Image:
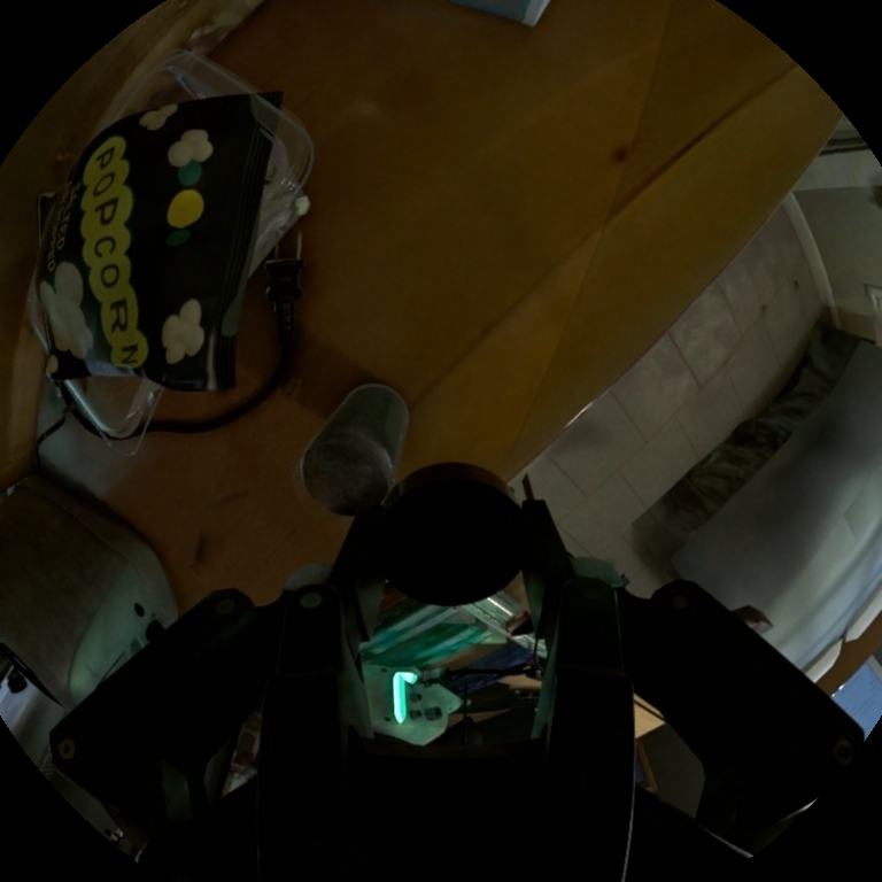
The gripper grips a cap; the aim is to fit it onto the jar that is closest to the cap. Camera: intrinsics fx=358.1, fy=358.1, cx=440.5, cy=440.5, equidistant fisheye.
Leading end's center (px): (450, 527)
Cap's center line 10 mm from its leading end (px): (452, 546)
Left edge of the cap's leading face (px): (379, 513)
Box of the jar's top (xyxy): [302, 438, 388, 516]
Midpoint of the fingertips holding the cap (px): (452, 528)
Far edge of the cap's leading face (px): (433, 580)
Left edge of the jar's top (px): (302, 469)
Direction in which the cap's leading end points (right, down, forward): [-0.04, -0.31, 0.95]
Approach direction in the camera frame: [-0.01, -0.38, 0.92]
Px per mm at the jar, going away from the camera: 2.1
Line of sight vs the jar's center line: 32.1°
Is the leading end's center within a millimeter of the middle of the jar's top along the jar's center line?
No
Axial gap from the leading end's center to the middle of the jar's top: 35.5 mm
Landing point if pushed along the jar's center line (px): (447, 474)
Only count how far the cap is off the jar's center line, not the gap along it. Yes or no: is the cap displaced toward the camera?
Yes
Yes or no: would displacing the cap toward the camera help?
No
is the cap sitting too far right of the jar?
yes
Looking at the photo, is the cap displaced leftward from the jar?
No
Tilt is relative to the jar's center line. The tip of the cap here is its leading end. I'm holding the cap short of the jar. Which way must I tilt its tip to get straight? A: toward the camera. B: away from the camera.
A
